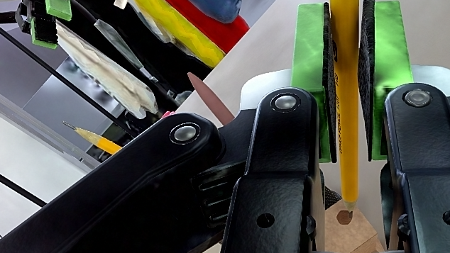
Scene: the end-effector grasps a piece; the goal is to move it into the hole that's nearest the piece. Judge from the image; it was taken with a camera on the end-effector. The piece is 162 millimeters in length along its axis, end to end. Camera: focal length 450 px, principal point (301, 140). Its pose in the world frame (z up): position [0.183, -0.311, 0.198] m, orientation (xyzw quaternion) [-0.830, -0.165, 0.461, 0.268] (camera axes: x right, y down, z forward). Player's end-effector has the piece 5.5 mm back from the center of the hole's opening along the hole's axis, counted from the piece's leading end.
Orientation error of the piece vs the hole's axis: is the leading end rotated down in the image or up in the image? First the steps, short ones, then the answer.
Leading end at (350, 217)
50 mm back along its center line: (349, 169)
If it were straight, that would be at (347, 186)
The difference has a component of 17.5 px up in the image
At about 2.3 px/mm, that's 17.5 / 2.3 = 7.6 mm
Its rear end leans asin(7.6 / 50) = 9° that way, so its leading end points down in the image
So: down
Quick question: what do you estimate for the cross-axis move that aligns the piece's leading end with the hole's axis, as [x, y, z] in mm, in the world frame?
[-2.7, -0.3, 2.6]
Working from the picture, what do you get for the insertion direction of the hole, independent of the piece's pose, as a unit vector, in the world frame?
[-0.70, 0.00, -0.72]
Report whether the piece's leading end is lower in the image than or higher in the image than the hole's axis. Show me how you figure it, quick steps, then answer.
Leading end at (350, 217), hole at (344, 217)
Gap along the axis ≈ 5.5 mm
Pushed straight in, it lands at (350, 220)
Its miss has a component of 3.1 px down in the image
Scale that way ≈ 1.89 px/mm
Offset = 3.1 / 1.89 = 1.6 mm
So: lower
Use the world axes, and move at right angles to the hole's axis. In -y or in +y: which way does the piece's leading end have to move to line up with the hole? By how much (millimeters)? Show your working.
Move right ≈ -3.3 mm, along [0.61, 0.53, -0.59]
Move down in the image ≈ -1.7 mm, along [0.38, -0.85, -0.37]
y: -3.3 × 0.53 + -1.7 × -0.85 = -0.3 mm
So: 0.3 mm -y
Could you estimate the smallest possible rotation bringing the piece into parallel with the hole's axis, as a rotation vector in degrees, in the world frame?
[6, 4, -6]
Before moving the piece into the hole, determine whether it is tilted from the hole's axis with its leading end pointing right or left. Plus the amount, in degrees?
1 deg left
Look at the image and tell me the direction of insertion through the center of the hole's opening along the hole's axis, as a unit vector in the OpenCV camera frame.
[0.12, 0.41, 0.90]
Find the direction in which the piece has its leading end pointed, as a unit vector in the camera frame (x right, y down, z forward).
[0.10, 0.54, 0.83]
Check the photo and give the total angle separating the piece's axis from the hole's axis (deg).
9
